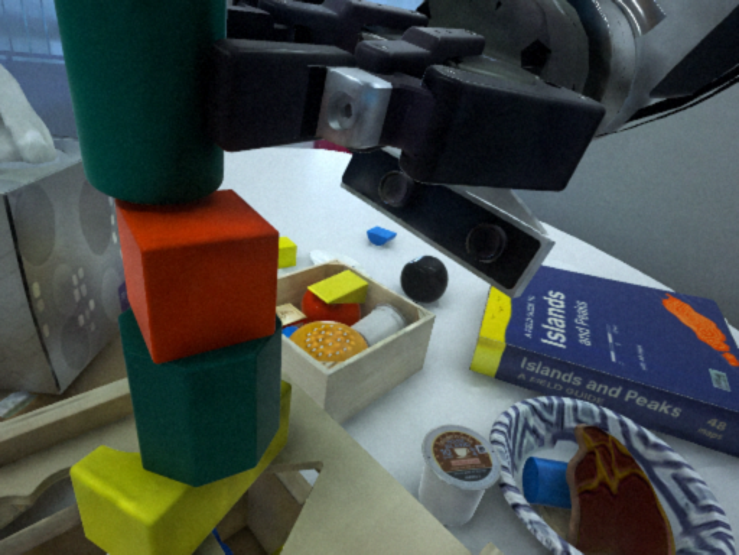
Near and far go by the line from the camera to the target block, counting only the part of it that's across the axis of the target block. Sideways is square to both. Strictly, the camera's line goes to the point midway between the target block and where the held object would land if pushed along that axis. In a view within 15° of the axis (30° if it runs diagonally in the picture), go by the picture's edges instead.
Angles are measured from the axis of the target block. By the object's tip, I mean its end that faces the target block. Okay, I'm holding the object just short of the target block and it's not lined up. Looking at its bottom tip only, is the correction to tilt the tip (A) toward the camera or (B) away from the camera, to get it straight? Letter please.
A
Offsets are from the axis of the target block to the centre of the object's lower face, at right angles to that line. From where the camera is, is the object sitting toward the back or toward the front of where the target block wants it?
back
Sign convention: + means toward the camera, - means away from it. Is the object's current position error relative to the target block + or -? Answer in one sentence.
The error is -.
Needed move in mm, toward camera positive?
15 mm
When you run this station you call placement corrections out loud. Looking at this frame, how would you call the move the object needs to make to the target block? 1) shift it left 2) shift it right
2
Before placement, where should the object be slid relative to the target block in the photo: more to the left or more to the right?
It should be slid more to the right.
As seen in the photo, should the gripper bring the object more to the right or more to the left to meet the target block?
It should bring it more to the right.
